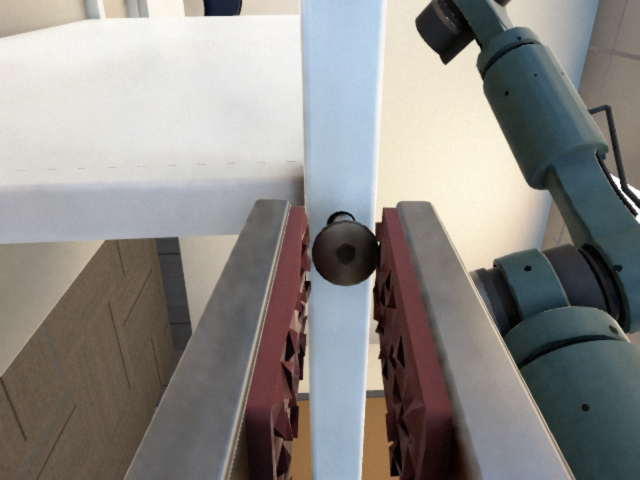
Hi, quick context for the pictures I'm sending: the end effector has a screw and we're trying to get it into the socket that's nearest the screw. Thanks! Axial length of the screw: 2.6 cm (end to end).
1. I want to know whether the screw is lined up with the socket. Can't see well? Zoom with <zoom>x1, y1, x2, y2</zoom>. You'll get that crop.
<zoom>260, 160, 460, 360</zoom>
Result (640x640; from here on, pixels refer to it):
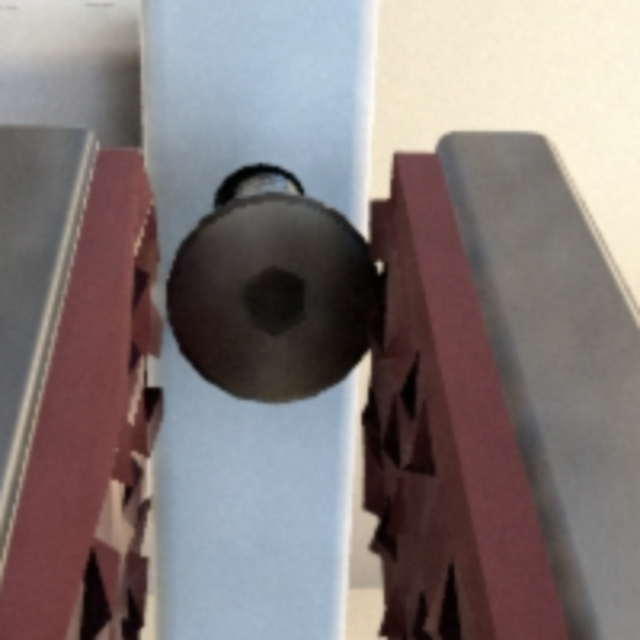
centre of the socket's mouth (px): (259, 206)
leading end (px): (265, 208)
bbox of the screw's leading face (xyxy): [228, 171, 302, 245]
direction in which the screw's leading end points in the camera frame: [0.03, -0.20, 0.98]
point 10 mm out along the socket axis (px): (274, 279)
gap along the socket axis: 5 mm
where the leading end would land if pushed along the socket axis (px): (258, 171)
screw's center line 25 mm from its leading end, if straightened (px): (314, 440)

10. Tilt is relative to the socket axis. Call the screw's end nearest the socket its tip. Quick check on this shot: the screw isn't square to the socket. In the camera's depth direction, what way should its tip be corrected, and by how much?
Toward the camera, 18°

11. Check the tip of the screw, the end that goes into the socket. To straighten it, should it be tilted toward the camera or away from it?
Toward the camera

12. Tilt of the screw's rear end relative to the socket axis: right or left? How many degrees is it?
left, 1 degree

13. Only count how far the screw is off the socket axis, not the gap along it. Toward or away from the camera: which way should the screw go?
Away from the camera

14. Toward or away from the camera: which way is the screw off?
Toward the camera
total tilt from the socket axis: 18 degrees
